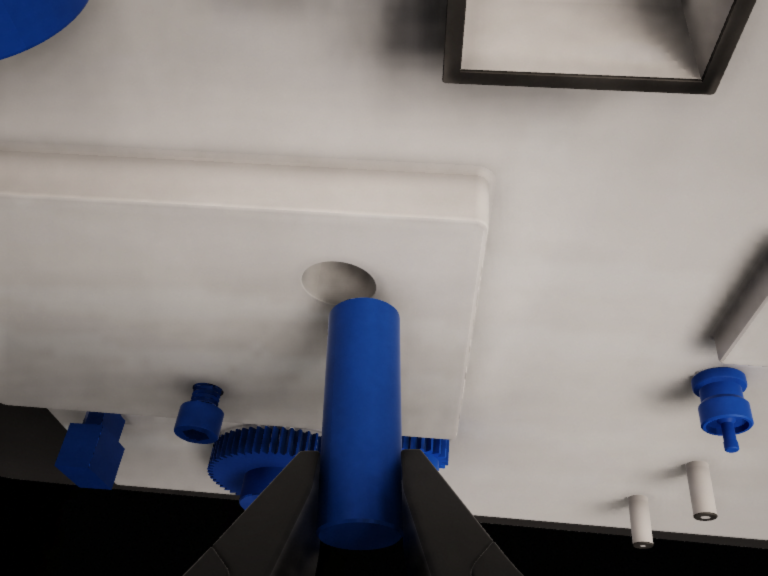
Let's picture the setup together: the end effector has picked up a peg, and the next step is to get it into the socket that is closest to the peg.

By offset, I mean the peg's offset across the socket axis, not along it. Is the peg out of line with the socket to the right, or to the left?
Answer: right
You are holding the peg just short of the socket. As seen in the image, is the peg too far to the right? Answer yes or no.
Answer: Yes
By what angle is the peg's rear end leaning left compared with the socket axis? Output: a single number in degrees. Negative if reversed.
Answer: -4.9
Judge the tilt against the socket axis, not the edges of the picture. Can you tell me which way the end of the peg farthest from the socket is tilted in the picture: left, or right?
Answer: Right
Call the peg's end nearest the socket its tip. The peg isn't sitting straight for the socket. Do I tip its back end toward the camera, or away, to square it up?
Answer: Away
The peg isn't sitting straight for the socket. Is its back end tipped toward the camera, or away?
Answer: Toward
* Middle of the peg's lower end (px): (364,317)
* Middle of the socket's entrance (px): (338,284)
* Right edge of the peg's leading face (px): (399,319)
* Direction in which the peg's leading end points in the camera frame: [0.00, -0.79, 0.61]
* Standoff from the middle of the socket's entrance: 5.4 mm
